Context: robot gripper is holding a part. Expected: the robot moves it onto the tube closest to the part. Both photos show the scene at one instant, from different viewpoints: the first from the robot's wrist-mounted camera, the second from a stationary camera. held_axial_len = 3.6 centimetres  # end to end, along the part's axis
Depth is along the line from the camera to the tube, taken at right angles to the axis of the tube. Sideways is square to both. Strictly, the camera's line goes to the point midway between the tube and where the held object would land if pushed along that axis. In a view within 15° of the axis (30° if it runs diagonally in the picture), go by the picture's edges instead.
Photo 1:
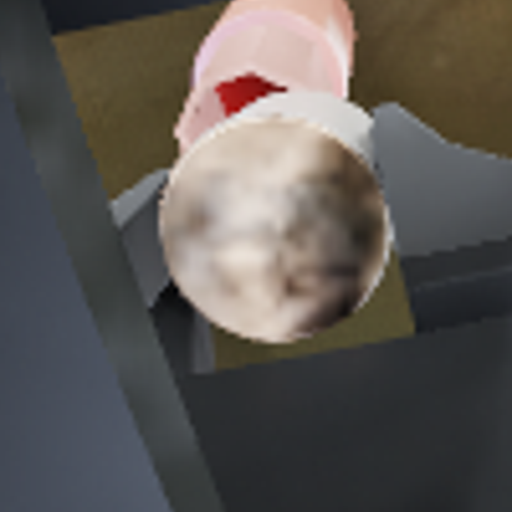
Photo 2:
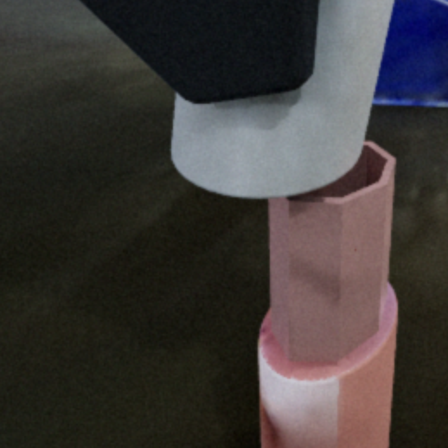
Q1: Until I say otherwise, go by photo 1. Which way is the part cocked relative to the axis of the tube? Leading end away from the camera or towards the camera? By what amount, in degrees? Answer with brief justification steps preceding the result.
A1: Leading end at [304, 185]
30 mm back along its center line: [278, 220]
If it were straight, that would be at [288, 258]
The difference has a component of 32.5 px towards the camera
At about 8.21 px/mm, that's 32.5 / 8.21 = 4.0 mm
Its tail end leans asin(4.0 / 30) = 8° that way, so its leading end points away from the camera
Answer: away, 8 deg
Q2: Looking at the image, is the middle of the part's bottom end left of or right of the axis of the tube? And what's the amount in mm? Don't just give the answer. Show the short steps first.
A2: Leading end at [304, 185], tube at [249, 134]
Gap along the axis ≈ 6.9 mm
Pushed straight on, it lands at [307, 171]
Its miss has a component of 65.6 px right
Scale that way ≈ 7.21 px/mm
Offset = 65.6 / 7.21 = 9.1 mm
Answer: right, 9.1 mm
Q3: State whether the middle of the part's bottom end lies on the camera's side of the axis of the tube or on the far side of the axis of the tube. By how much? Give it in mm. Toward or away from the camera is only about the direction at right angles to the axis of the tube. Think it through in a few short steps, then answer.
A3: Photo 1: leading end at [304, 185], tube at [249, 134]
Photo 2: leading end at [276, 145], tube at [336, 167]
Let g be the gap along the axis, d the offset away from photo 1's camera, and s the offset to the right in photo 1
s ≈ 9.1 mm
In photo 1 it looks 3.7 mm out along the axis: 0.27 g + 0.96 d - 0.08 s = 3.7
In photo 2 it looks 4.2 mm out along the axis: 0.85 g + 0.43 d - 0.31 s = 4.2
Solving: g = 6.9 mm, d = 2.7 mm
Answer: far side, 2.7 mm
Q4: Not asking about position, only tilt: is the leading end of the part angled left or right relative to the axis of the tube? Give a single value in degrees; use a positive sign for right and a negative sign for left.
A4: 4
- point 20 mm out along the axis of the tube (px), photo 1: [234, 174]
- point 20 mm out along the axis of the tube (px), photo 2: [338, 61]
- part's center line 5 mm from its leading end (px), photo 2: [280, 117]
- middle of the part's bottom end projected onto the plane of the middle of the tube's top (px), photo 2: [276, 183]
